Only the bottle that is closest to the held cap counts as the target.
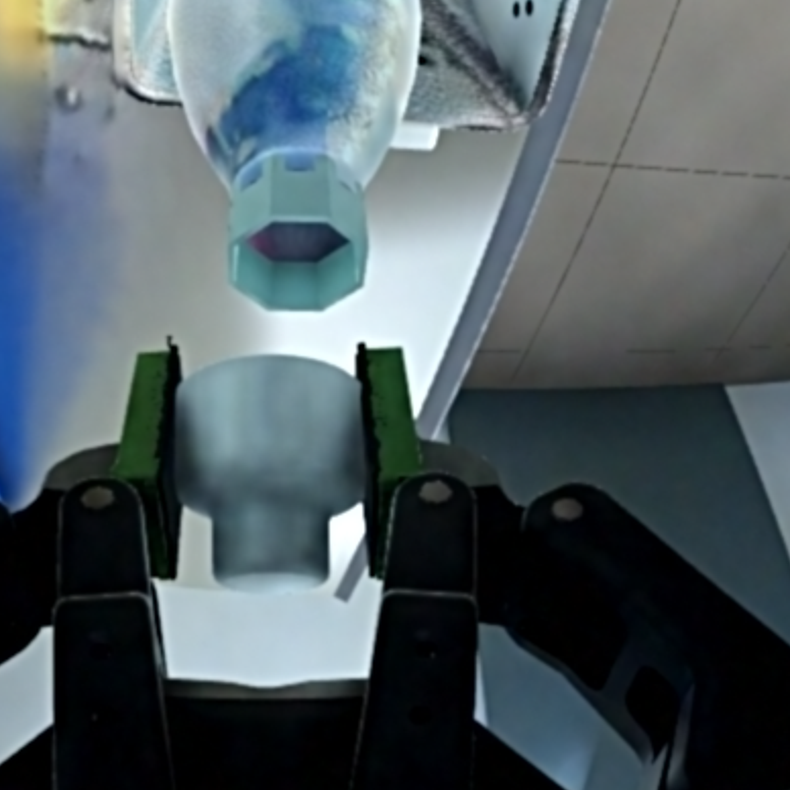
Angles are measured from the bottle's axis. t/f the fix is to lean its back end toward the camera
true
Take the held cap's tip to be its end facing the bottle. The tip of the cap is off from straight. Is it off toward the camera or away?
toward
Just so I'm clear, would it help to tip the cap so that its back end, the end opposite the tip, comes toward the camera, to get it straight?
Yes
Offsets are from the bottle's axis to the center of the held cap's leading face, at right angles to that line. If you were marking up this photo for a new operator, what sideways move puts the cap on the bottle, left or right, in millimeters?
Right, 4.9 mm
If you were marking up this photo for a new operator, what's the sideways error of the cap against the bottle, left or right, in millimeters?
Left, 4.9 mm
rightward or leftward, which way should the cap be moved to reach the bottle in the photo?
rightward
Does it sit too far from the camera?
Yes.
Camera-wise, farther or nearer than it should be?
Farther
